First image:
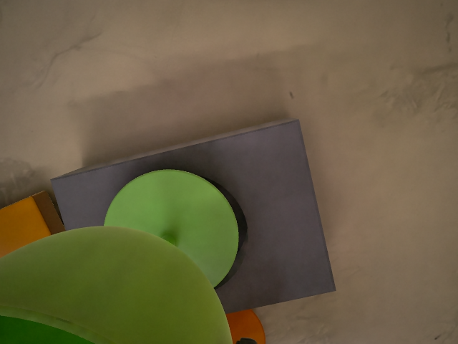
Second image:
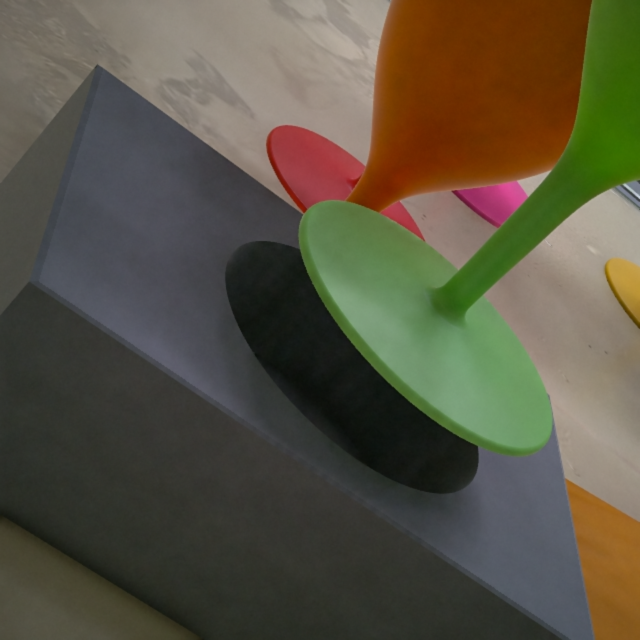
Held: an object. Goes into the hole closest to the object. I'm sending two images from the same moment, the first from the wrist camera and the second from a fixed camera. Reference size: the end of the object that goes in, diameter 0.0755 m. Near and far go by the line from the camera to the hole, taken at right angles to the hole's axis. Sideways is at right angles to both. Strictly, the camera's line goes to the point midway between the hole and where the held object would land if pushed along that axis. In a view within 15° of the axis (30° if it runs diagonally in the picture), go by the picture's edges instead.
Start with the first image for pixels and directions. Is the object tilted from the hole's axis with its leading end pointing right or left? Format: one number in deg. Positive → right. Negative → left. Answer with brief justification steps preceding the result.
Leading end at (171, 236)
50 mm back along its center line: (151, 270)
If it were straight, that would be at (151, 270)
The difference has a component of 0.3 px left
At about 2.27 px/mm, that's 0.3 / 2.27 = 0.1 mm
Its back end leans asin(0.1 / 50) = 0° that way
Answer: 0
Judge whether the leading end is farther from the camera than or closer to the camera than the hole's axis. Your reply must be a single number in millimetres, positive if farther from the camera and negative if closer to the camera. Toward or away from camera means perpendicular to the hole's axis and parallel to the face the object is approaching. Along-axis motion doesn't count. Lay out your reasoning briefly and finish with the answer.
The first image: leading end at (171, 236), hole at (184, 236)
The second image: leading end at (425, 327), hole at (355, 362)
Let g be the gap along the axis, d the offset away from the first image's camera, and s the offset to the right in the first image
s ≈ -7.1 mm
In the first image it looks 3.0 mm out along the axis: 0.33 g + 0.94 d + 0.04 s = 3.0
In the second image it looks 16.9 mm out along the axis: 0.91 g + 0.39 d + 0.13 s = 16.9
Solving: g = 21.3 mm, d = -4.0 mm
Answer: -4.0
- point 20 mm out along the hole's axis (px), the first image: (179, 247)
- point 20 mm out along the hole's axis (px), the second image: (411, 306)
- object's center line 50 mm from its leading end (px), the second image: (579, 175)
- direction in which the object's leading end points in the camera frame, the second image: [-0.64, 0.65, 0.41]
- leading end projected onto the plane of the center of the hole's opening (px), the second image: (365, 386)
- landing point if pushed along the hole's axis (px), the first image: (176, 225)
